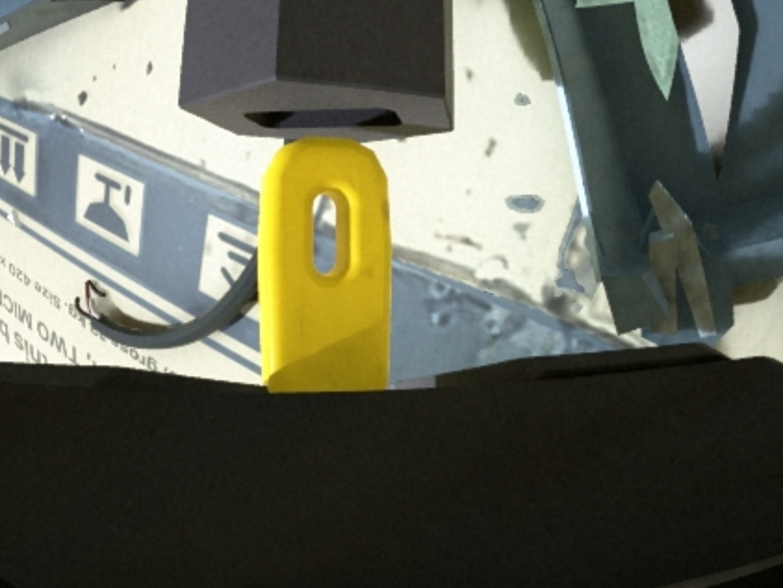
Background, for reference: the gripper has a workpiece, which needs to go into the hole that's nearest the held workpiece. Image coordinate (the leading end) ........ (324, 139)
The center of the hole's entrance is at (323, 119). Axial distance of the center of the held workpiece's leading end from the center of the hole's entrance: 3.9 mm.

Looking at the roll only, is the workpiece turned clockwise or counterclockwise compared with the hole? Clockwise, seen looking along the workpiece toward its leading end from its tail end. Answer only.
Clockwise
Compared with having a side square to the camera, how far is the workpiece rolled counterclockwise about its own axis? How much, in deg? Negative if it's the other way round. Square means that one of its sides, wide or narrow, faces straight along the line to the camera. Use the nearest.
-16
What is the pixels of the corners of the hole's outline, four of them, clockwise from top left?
(237, 113), (393, 107), (405, 126), (266, 129)
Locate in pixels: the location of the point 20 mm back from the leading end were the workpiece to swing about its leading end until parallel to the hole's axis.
(321, 247)
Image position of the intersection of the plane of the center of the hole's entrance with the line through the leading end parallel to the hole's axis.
(325, 119)
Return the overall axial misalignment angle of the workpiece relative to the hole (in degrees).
2
